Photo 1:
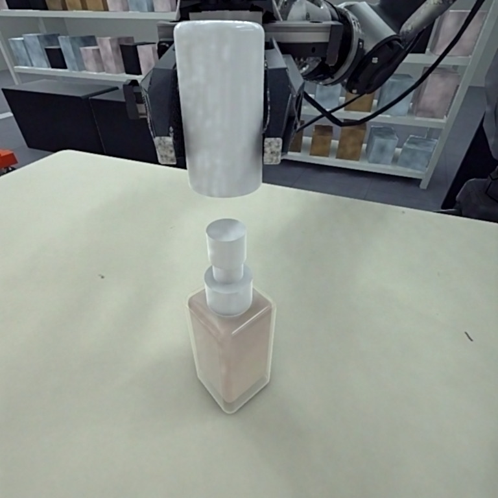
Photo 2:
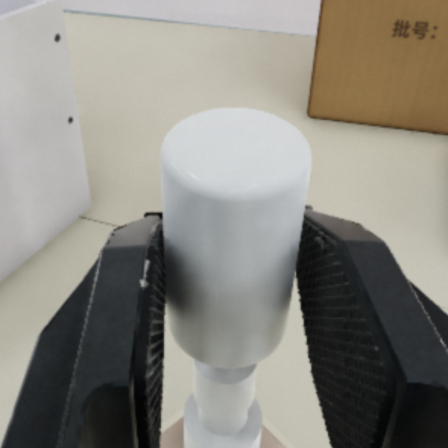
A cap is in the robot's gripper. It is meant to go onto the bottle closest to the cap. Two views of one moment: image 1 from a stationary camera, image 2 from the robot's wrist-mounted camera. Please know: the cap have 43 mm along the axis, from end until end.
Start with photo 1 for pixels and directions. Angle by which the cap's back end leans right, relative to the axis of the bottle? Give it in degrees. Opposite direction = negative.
0
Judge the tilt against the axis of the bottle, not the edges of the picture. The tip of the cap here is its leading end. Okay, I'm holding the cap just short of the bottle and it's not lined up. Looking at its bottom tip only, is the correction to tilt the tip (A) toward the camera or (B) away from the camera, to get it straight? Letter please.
B
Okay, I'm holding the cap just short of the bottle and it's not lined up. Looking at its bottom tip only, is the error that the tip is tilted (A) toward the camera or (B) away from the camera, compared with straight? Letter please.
A
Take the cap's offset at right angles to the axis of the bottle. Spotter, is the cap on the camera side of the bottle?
No
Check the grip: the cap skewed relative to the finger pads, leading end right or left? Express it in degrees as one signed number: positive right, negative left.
-1
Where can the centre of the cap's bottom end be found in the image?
(225, 183)
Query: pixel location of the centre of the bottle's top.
(226, 227)
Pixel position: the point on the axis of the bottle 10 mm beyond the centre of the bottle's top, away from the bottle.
(224, 202)
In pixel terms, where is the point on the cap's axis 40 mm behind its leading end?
(219, 35)
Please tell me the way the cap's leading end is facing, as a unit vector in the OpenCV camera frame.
[-0.01, 0.83, 0.56]
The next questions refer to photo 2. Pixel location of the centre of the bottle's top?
(225, 353)
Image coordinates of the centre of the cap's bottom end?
(226, 316)
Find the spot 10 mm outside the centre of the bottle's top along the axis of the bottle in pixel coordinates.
(226, 323)
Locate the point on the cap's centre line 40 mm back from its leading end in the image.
(235, 154)
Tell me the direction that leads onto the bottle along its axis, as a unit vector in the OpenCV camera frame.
[0.02, 0.83, 0.56]
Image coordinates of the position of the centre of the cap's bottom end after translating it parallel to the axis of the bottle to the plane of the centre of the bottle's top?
(224, 365)
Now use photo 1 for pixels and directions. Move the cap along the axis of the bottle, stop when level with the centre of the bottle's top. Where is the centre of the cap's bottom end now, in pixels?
(227, 222)
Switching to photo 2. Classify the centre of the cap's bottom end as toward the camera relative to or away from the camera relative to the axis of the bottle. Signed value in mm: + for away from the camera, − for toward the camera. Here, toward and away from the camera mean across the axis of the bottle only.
-3.1
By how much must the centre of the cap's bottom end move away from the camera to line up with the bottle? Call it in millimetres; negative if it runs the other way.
3.1
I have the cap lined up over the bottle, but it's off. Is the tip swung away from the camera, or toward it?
Away from the camera.
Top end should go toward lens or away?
away
